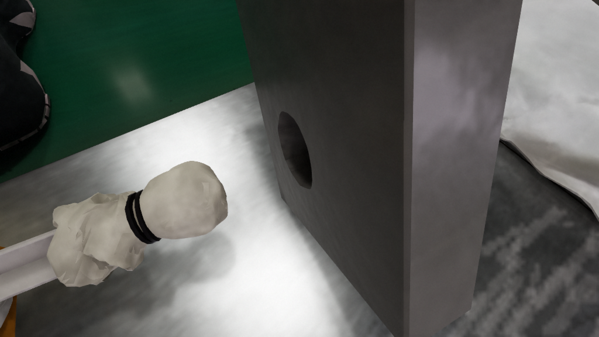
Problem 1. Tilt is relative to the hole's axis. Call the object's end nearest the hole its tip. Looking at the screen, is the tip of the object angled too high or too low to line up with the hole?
Too high
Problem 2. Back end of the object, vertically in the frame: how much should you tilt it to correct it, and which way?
3°, up
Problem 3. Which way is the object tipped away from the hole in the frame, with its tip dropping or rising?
rising
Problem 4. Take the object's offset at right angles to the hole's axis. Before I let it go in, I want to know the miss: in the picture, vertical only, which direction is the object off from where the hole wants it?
Down
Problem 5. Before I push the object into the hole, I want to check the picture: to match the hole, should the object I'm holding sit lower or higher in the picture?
higher
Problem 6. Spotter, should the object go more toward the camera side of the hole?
No
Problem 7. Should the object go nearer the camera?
No
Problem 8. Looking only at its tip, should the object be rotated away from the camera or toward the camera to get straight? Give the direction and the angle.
Away from the camera, 7°
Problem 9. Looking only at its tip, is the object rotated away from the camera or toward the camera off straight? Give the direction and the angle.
Toward the camera, 7°
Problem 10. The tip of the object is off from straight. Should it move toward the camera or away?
away
